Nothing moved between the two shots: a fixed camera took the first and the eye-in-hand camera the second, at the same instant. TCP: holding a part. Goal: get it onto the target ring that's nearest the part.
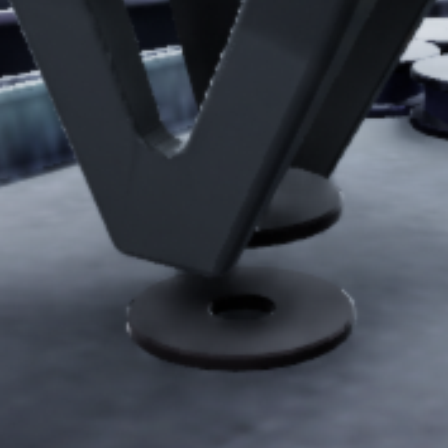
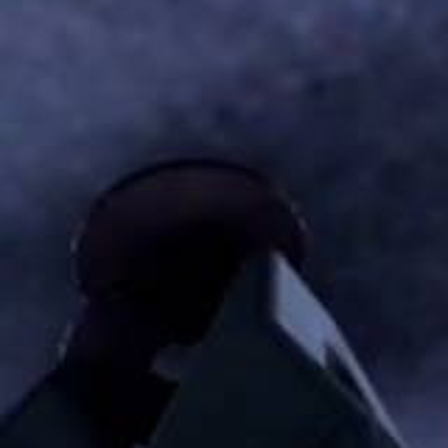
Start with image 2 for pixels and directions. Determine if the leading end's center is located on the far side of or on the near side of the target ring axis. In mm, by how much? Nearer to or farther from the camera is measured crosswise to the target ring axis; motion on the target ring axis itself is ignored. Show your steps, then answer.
Image 2: leading end at [184, 356], target ring at [191, 263]
Image 1: leading end at [228, 210], target ring at [241, 306]
Let g be the gap along the axis, d the offset away from image 2's camera, and s the offset to the right in image 2
s ≈ -2.2 mm
In image 2 it looks 11.0 mm out along the axis: 0.64 g + 0.76 d + 0.01 s = 11.0
In image 1 it looks 12.4 mm out along the axis: 0.92 g + 0.32 d - 0.23 s = 12.4
Solving: g = 11.1 mm, d = 5.1 mm
Answer: far side, 5.1 mm
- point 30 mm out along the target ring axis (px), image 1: [232, 69]
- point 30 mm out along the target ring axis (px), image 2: [213, 443]
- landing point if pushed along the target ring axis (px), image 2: [177, 294]
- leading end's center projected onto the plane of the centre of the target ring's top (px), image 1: [231, 291]
